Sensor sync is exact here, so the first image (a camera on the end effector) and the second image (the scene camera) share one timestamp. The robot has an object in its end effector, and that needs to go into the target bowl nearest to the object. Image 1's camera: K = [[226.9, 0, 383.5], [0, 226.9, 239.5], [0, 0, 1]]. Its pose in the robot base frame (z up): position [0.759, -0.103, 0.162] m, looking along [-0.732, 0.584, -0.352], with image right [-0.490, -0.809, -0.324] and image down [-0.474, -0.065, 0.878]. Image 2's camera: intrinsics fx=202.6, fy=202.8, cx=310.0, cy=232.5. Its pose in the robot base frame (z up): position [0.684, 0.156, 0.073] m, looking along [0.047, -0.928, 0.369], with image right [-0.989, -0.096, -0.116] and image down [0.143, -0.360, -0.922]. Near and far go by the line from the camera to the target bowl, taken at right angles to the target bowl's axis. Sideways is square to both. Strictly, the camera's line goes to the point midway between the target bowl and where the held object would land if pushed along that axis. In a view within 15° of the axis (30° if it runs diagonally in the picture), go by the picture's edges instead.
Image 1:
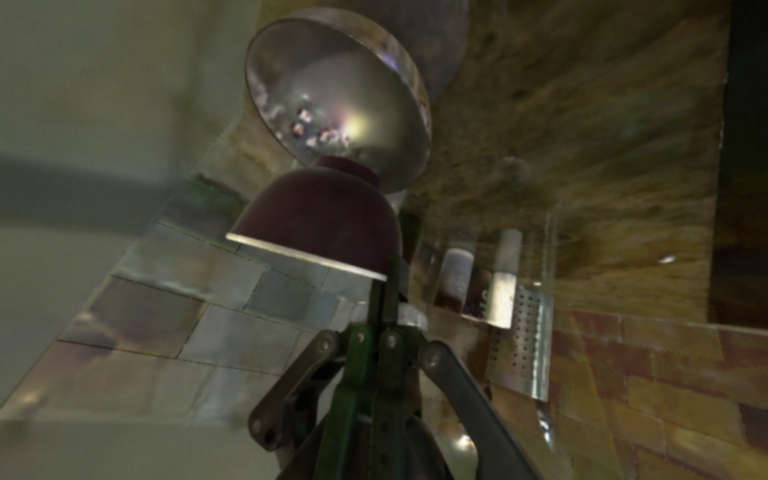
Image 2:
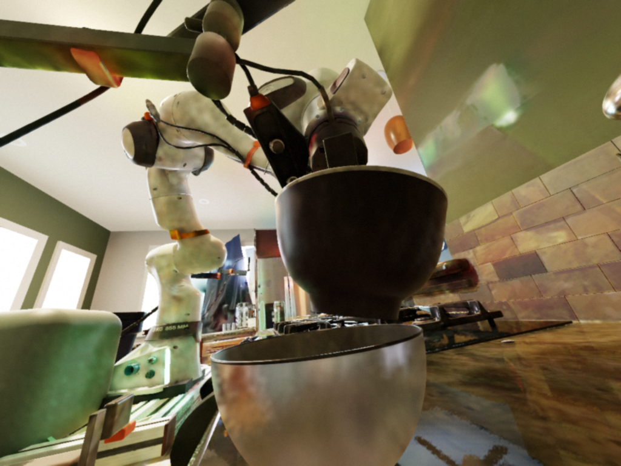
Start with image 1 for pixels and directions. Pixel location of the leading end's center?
(348, 175)
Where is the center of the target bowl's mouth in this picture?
(339, 137)
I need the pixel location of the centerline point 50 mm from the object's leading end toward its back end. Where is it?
(328, 239)
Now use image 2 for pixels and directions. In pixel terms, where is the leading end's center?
(353, 314)
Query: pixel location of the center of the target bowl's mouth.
(316, 337)
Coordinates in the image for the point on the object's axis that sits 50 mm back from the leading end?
(353, 237)
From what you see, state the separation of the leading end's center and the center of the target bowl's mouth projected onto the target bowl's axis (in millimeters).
10.9 mm
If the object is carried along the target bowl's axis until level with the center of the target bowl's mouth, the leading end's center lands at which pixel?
(356, 333)
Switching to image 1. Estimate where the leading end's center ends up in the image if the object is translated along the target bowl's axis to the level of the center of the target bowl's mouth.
(353, 164)
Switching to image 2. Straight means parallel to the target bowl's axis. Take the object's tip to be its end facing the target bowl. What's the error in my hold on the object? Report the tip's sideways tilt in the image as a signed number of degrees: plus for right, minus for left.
-11°
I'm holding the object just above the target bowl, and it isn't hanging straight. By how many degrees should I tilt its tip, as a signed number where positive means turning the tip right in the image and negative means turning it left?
11°
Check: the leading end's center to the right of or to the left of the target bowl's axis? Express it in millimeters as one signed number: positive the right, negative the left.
+24.4
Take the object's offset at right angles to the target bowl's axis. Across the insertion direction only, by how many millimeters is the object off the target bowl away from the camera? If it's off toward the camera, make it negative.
-6.2 mm
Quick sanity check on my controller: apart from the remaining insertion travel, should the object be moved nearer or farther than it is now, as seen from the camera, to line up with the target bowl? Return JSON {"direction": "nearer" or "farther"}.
{"direction": "farther"}
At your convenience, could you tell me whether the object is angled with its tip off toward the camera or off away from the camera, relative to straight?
Away
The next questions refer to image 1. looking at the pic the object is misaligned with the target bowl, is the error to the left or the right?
to the right
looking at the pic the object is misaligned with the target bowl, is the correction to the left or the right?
to the left
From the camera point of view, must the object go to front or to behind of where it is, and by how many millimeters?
To front, 18.4 mm
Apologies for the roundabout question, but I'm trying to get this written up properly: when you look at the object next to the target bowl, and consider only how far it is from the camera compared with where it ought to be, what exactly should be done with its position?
Move it closer to the camera
